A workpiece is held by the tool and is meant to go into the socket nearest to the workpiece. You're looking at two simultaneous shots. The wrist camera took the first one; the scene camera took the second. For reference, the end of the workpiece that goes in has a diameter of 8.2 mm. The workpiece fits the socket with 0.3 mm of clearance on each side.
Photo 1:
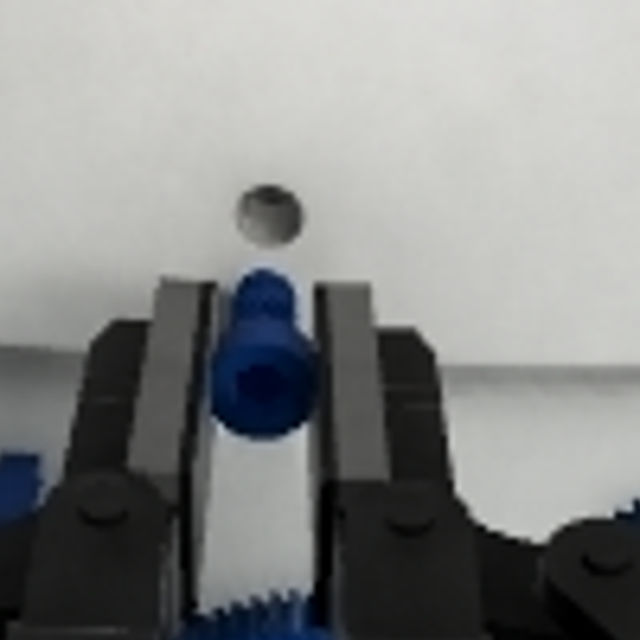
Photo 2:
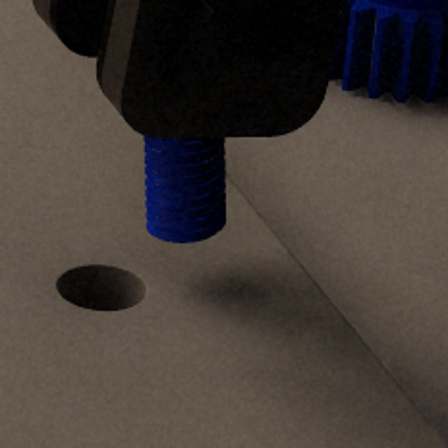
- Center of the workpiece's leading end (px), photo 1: (265, 298)
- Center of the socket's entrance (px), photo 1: (268, 217)
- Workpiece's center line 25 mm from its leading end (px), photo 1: (262, 381)
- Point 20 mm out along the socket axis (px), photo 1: (261, 288)
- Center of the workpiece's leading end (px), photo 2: (186, 223)
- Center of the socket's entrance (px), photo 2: (102, 286)
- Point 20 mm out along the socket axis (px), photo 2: (115, 113)
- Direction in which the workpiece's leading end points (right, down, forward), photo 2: [0.01, 0.87, 0.48]
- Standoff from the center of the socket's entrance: 6.1 mm
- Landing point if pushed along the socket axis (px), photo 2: (181, 275)
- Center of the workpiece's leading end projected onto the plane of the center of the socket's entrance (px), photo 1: (267, 276)

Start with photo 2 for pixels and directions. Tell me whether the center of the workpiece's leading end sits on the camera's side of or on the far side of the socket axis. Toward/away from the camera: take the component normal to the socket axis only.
Far side

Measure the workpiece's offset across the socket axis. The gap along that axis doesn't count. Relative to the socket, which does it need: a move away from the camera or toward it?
toward

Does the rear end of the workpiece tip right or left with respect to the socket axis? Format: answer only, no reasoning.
Left

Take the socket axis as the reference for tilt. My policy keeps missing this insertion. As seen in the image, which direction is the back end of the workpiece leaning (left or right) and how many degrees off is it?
Left, 5 degrees

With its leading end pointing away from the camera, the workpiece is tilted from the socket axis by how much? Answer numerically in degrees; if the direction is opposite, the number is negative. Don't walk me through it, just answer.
1

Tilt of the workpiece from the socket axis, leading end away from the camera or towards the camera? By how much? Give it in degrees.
Away, 1 degree
